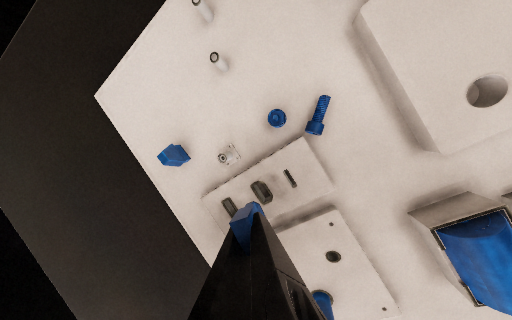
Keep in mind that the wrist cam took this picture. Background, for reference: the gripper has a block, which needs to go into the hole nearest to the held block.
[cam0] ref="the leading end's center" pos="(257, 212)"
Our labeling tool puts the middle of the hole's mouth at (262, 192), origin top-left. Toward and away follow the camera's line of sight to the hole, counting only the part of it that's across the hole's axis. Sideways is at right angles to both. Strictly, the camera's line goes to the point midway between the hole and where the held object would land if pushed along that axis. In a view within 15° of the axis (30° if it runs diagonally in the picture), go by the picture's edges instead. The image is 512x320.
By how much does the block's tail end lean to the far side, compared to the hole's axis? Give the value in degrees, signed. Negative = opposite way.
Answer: -1
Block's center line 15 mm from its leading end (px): (251, 225)
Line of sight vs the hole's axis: 26 deg
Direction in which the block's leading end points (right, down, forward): [0.24, -0.18, 0.95]
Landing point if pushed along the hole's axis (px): (265, 193)
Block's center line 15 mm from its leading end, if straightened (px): (251, 226)
